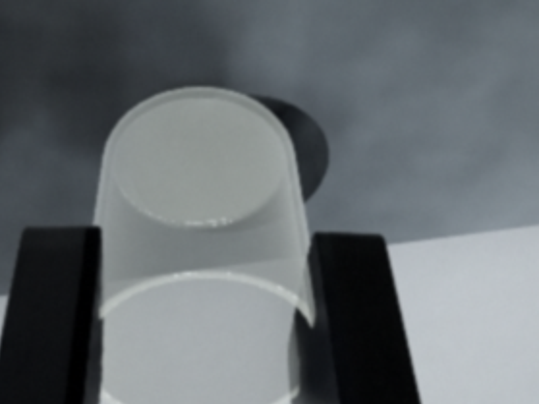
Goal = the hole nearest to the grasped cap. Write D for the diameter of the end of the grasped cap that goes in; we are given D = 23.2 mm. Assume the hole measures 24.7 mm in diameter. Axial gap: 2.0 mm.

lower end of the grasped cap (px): (199, 159)
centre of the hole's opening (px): (232, 168)
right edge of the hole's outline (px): (329, 154)
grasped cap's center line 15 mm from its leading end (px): (201, 250)
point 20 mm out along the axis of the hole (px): (253, 300)
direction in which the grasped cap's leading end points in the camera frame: [-0.08, -0.63, 0.77]
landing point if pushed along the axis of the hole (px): (198, 148)
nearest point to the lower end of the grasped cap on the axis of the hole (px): (233, 180)
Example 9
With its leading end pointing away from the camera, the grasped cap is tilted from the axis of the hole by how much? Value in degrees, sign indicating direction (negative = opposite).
+5.7
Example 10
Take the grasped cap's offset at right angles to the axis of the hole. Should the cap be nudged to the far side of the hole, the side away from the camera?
Yes
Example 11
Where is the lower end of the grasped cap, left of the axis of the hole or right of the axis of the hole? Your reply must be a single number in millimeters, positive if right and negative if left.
-3.7
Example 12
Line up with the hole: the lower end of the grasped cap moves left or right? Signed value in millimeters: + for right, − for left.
+3.7
